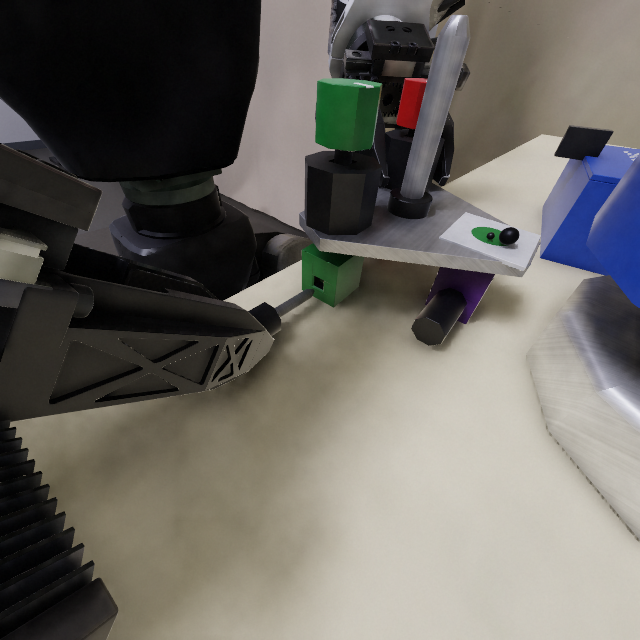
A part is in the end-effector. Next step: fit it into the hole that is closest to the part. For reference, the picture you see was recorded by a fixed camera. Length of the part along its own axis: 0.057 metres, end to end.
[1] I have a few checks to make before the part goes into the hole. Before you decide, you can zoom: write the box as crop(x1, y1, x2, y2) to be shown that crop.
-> crop(270, 250, 370, 350)
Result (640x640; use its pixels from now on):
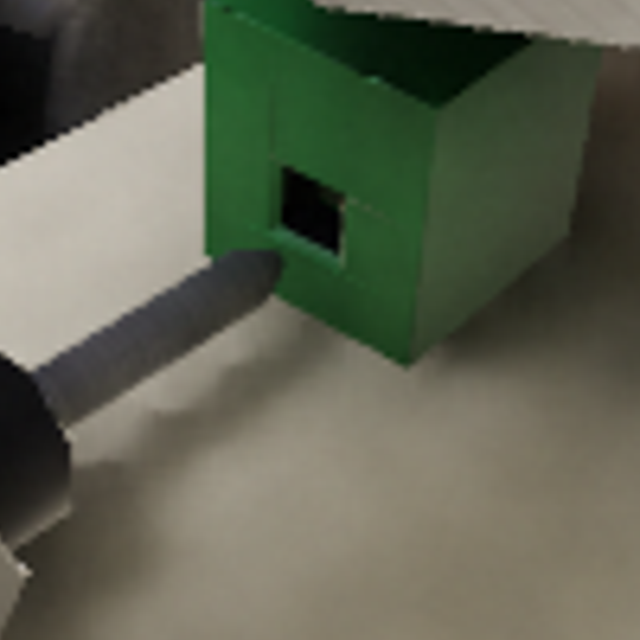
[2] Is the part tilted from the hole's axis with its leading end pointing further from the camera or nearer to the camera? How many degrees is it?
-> 3° further
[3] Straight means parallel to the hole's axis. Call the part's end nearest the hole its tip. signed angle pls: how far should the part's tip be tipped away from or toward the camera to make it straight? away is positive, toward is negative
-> -3°
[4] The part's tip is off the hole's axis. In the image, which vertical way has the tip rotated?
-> Down
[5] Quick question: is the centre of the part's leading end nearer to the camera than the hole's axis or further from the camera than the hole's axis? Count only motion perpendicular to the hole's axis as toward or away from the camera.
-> Further
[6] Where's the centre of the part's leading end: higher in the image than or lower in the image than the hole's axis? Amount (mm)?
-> 1.5 mm lower
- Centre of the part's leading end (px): [277, 259]
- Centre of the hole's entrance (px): [308, 214]
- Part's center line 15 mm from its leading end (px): [146, 340]
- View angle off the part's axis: 49°
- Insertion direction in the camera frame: [0.63, -0.52, 0.58]
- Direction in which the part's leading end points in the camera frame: [0.63, -0.46, 0.62]
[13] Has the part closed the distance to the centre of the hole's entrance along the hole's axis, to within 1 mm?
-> No
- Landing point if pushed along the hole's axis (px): [305, 239]
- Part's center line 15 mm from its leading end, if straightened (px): [147, 352]
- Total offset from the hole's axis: 2.5 mm
